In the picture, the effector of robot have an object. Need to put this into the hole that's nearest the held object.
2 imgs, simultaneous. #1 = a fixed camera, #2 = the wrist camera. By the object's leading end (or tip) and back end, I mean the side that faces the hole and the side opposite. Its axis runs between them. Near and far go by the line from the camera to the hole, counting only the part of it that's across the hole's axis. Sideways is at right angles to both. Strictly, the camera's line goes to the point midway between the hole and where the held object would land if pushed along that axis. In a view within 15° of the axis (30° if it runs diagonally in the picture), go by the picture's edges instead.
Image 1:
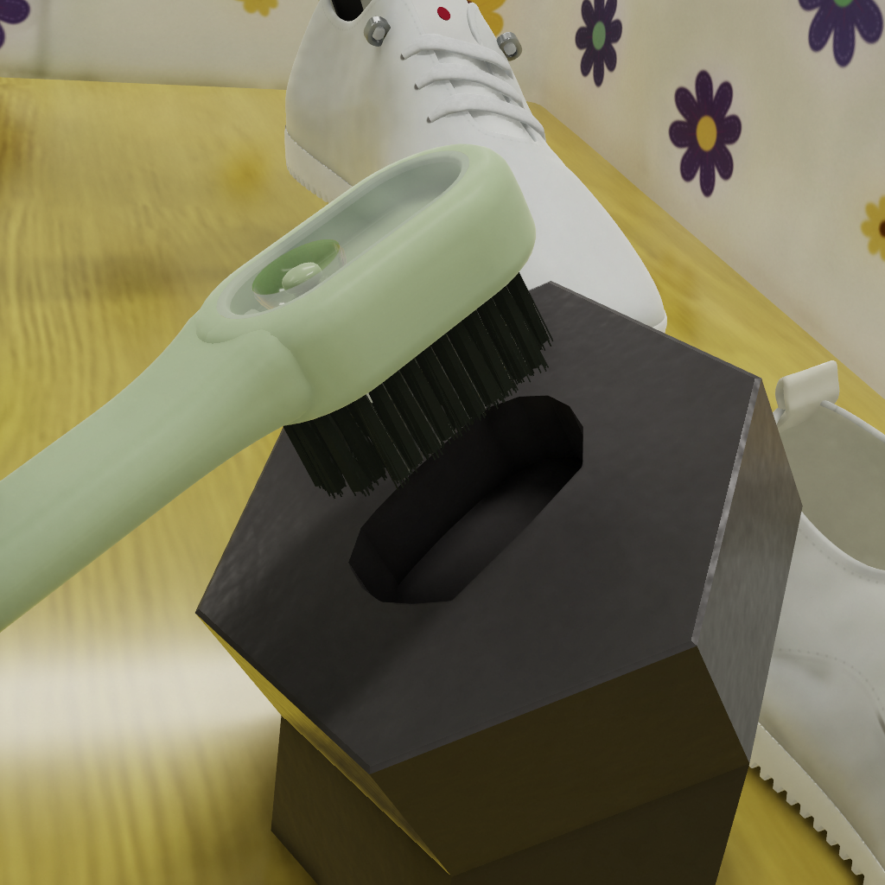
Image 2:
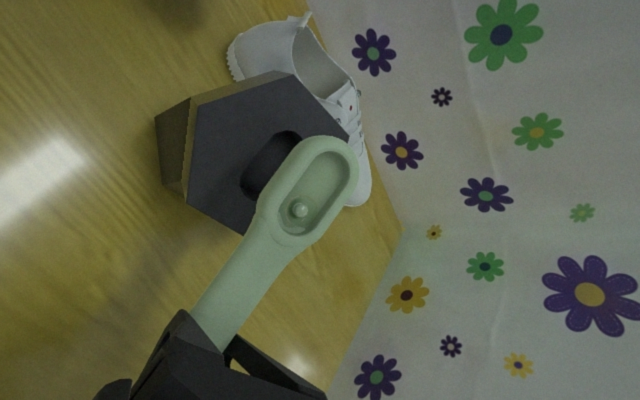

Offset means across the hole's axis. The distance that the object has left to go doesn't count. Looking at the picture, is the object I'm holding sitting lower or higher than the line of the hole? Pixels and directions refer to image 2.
lower
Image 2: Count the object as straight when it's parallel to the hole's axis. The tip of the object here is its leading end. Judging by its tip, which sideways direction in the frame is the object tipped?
Right
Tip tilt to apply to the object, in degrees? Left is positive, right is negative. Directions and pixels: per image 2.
+4.1°
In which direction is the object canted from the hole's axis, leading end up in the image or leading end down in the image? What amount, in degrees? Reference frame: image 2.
down, 13.2 deg
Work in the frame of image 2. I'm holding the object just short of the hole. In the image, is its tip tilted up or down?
Down
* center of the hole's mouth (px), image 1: (469, 496)
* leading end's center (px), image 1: (437, 412)
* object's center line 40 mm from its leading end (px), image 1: (345, 235)
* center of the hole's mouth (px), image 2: (274, 167)
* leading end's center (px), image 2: (293, 183)
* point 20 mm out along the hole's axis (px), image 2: (283, 176)
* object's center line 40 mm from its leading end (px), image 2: (314, 194)
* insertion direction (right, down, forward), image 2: [-0.43, -0.40, 0.81]
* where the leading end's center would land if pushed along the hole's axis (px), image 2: (279, 169)
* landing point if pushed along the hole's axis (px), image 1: (486, 501)
